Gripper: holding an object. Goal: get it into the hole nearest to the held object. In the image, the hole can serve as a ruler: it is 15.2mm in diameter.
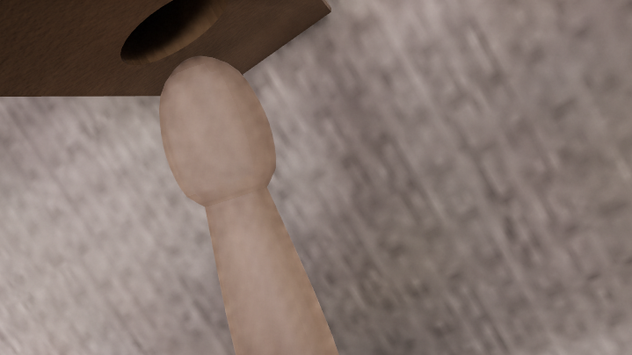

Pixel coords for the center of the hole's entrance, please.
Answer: (175, 29)
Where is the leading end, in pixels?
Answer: (192, 60)
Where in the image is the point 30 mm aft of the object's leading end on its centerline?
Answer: (262, 280)
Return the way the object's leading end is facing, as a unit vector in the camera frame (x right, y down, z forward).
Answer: [-0.30, -0.94, -0.15]
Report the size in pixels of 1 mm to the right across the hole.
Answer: 8.2
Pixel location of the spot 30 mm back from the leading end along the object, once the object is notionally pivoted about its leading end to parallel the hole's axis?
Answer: (306, 261)
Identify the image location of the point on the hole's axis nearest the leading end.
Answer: (191, 56)
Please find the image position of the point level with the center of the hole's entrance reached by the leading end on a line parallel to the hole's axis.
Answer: (177, 34)
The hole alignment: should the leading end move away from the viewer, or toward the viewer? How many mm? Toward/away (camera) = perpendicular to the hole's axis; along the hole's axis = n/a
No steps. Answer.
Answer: toward, 1.7 mm
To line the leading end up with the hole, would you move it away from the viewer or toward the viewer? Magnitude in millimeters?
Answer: toward, 1.7 mm
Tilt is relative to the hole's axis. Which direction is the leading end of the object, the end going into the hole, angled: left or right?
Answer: right
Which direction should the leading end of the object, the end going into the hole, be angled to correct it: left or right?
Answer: left
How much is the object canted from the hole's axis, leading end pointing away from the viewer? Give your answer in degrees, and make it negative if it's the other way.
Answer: 0.4
